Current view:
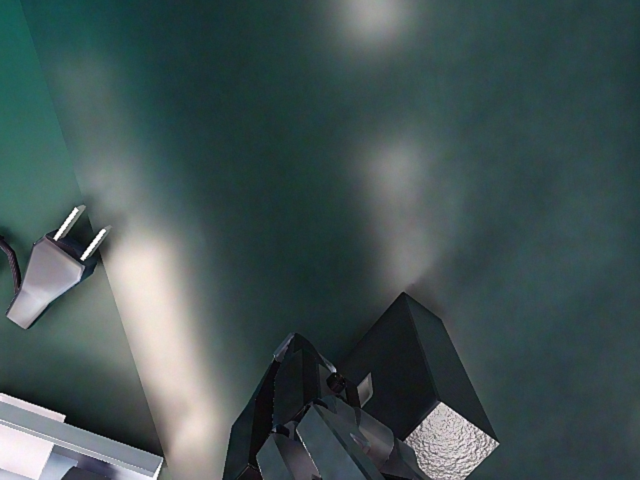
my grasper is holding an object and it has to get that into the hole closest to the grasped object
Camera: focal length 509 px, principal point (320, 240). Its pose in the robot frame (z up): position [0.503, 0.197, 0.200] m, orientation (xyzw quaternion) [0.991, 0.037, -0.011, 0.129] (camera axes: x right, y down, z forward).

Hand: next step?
Swing the object's back end 4° toward the bottom of the picture, pivoting on its leading end. Roll it 19° clockwise, as seen from its back end. Move the object 0.2 cm to the far side. Then push it straight in.
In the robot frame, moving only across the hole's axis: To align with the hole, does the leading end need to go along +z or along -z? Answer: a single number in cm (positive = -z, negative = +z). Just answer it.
+0.1
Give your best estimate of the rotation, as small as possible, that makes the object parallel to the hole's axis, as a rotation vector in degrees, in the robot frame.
[1, 2, 3]
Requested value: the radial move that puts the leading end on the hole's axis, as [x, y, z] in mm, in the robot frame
[-0.5, -0.8, -1.4]
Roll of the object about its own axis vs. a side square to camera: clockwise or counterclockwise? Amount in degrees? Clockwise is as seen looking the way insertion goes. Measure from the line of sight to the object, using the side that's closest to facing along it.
6° clockwise
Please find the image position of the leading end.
(326, 379)
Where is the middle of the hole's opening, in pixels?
(355, 401)
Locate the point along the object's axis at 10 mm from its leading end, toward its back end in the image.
(304, 361)
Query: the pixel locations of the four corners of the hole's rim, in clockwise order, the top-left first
(367, 377), (369, 396), (342, 426), (342, 405)
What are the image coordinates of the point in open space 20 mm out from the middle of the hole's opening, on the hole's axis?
(310, 369)
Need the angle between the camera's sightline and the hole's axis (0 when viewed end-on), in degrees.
69
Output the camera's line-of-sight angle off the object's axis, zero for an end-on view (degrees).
74
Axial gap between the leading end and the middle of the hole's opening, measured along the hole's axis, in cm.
1.4 cm
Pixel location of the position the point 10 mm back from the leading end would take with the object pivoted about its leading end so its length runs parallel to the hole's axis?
(303, 363)
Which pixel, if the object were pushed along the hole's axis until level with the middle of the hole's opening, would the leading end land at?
(357, 401)
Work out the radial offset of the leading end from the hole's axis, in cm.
0.2
